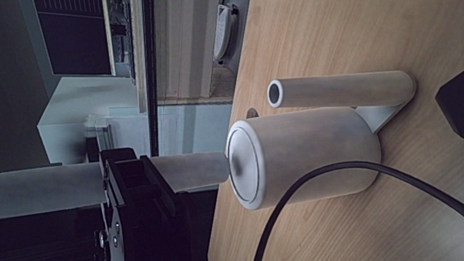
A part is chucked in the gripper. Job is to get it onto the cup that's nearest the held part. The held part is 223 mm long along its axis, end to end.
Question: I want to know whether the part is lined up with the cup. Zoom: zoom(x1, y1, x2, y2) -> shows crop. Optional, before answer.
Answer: zoom(150, 80, 310, 240)
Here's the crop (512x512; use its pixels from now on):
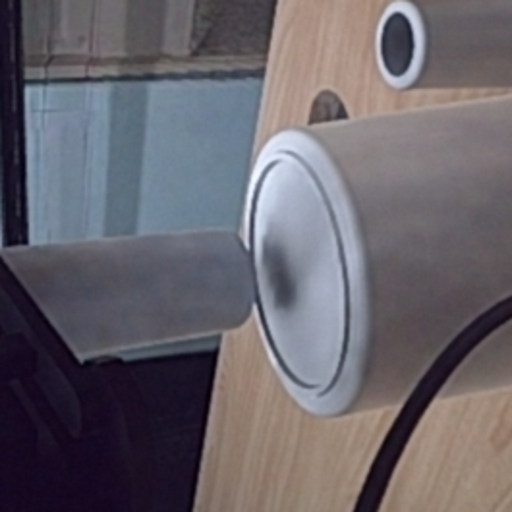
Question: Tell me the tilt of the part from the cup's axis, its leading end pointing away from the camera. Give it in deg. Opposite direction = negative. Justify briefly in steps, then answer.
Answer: If it were straight, the part would be seen about 72° from end-on
It's seen about 62° from end-on
Its back end leans 72 - 62 = 10° toward the camera, so its leading end points away from the camera
=> 10
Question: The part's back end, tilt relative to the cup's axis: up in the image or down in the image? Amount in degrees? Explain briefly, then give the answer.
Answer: Leading end at [232, 278]
30 mm back along its center line: [112, 293]
If it were straight, that would be at [106, 295]
The difference has a component of 1.2 px up in the image
At about 4.56 px/mm, that's 1.2 / 4.56 = 0.3 mm
Its back end leans asin(0.3 / 30) = 1° that way, so its leading end points down in the image
=> 1° up
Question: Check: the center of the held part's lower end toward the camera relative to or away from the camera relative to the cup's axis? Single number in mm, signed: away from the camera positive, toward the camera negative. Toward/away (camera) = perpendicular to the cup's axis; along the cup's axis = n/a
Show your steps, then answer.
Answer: Leading end at [232, 278], cup at [294, 271]
Gap along the axis ≈ 10.7 mm
Pushed straight on, it lands at [273, 272]
Its miss has a component of 20.8 px away from the camera
Scale that way ≈ 1.58 px/mm
Offset = 20.8 / 1.58 = 13.2 mm
=> 13.2
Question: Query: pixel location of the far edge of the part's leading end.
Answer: [209, 281]
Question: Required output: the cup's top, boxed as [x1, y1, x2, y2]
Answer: [245, 129, 363, 418]
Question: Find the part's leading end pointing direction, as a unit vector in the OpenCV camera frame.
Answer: [0.85, -0.03, 0.52]
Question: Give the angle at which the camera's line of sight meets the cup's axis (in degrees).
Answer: 67
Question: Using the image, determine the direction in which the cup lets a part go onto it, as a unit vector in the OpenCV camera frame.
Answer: [0.93, -0.08, 0.36]
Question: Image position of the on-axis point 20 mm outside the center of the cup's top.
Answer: [210, 283]
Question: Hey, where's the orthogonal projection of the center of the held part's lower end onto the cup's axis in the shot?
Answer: [250, 277]
